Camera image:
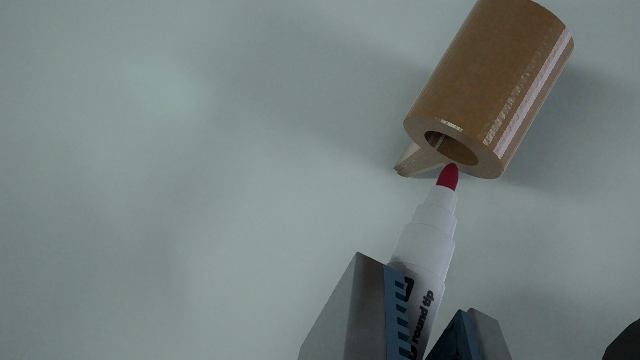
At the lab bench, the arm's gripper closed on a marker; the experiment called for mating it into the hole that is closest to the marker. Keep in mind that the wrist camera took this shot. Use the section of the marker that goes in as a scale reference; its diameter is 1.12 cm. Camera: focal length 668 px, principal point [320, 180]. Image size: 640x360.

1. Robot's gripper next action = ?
Swing the marker's back end 9.8° to the left and 13.6° further from the camera, pivoting on its leading end. Shift the marker 2.1 mm to the left. Then push it straight in.
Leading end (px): [453, 164]
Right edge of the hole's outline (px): [477, 163]
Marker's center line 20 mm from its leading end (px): [425, 246]
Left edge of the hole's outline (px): [424, 133]
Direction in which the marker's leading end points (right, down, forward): [0.37, -0.83, 0.43]
